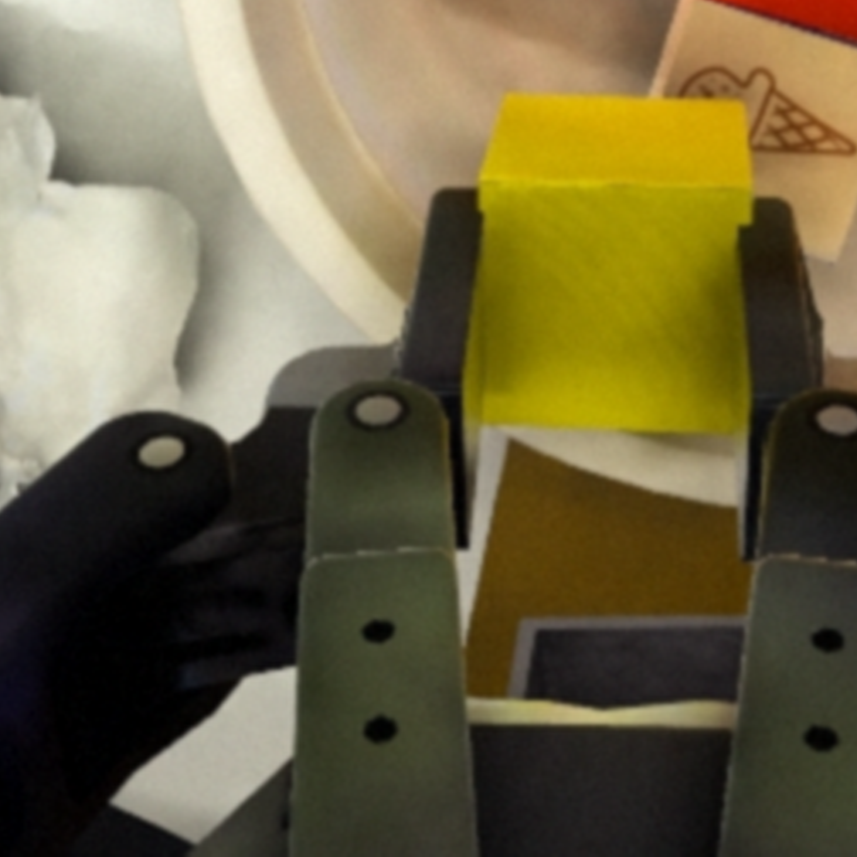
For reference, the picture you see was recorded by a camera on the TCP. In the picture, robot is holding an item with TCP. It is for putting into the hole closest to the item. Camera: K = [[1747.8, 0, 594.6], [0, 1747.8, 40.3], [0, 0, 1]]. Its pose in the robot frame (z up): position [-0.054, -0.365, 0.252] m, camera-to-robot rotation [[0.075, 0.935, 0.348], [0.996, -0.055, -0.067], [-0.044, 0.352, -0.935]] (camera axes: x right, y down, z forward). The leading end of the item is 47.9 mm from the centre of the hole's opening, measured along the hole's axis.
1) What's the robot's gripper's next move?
Tilt the item's back end 5° left and 3° toward the camera, pivoting on its leading end. Shift the item 4 mm toward the camera. Then push it straight in.
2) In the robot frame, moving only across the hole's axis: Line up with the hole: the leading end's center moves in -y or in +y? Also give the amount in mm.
+y, 1 mm
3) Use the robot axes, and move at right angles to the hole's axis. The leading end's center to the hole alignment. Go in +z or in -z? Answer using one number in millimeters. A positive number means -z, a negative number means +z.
-4
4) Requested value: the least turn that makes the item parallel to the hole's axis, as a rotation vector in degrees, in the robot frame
[0, 4, 5]
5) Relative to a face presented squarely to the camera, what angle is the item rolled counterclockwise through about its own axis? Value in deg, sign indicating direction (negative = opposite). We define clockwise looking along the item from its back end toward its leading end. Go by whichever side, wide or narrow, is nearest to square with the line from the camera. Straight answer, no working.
-2
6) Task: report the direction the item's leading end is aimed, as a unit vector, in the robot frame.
[0.99, -0.09, 0.07]
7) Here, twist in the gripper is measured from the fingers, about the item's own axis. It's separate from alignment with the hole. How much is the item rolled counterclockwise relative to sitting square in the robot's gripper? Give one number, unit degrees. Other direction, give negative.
-2
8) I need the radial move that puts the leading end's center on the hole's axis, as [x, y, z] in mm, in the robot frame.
[0.0, 0.6, 4.1]
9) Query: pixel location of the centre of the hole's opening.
(644, 710)
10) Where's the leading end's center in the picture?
(614, 369)
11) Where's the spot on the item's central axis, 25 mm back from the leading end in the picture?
(618, 176)
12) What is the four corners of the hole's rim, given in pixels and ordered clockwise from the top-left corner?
(534, 629), (767, 626), (772, 804), (506, 805)
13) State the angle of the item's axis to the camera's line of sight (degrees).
63°
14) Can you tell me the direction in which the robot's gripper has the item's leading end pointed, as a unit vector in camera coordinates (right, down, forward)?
[-0.02, 0.96, 0.29]
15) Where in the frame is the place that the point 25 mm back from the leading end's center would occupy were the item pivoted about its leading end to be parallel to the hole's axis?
(599, 182)
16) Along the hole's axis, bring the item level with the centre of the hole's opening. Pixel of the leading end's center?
(640, 688)
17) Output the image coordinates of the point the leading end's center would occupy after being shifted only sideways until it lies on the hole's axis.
(618, 387)
